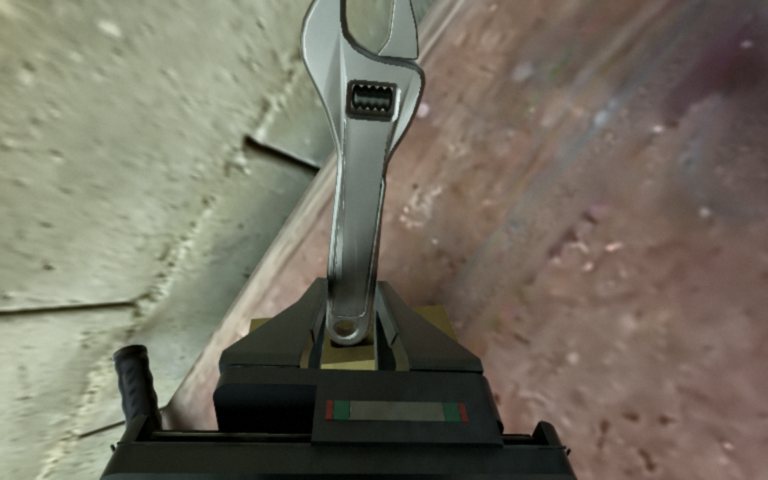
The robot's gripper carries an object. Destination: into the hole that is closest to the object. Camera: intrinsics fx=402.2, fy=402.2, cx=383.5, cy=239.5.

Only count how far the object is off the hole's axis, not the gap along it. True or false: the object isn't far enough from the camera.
True
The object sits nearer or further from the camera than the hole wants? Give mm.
Nearer, 8.5 mm.
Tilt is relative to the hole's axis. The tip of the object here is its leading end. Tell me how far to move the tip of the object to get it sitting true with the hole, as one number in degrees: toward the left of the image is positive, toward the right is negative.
-4°
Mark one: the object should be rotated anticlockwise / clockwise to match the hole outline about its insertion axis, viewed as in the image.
anticlockwise
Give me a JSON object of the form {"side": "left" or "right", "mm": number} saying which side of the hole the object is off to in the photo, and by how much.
{"side": "left", "mm": 4.3}
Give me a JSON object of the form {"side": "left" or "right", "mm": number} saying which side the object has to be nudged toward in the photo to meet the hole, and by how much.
{"side": "right", "mm": 4.3}
